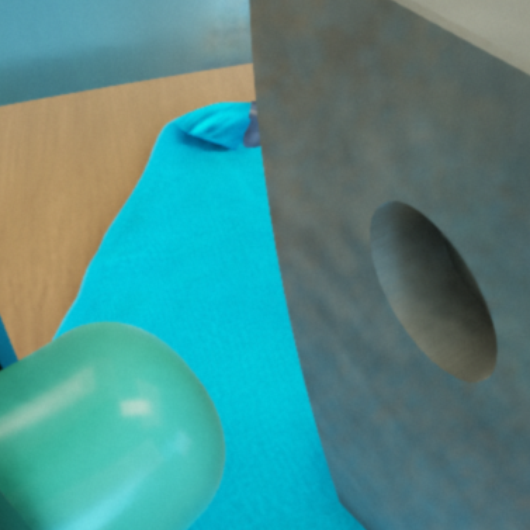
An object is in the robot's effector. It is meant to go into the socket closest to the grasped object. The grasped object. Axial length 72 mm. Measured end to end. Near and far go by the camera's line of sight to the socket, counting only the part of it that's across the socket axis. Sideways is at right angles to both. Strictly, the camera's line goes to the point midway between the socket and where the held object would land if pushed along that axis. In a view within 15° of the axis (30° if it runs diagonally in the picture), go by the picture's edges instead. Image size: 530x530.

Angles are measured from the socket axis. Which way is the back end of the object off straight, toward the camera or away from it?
Away from the camera, by 9°.
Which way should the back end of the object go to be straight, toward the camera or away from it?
Toward the camera, by 9°.
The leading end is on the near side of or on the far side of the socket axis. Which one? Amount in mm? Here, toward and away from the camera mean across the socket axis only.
Far side, 2 mm
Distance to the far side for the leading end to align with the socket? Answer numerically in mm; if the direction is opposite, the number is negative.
-2
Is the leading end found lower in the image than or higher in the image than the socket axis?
Higher
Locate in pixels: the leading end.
(209, 394)
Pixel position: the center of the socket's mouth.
(427, 294)
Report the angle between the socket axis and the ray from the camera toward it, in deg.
64°
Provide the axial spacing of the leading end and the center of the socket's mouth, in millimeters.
28 mm
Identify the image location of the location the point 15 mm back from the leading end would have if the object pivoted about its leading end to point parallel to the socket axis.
(88, 455)
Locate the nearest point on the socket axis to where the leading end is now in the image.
(218, 407)
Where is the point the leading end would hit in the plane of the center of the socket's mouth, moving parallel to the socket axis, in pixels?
(415, 287)
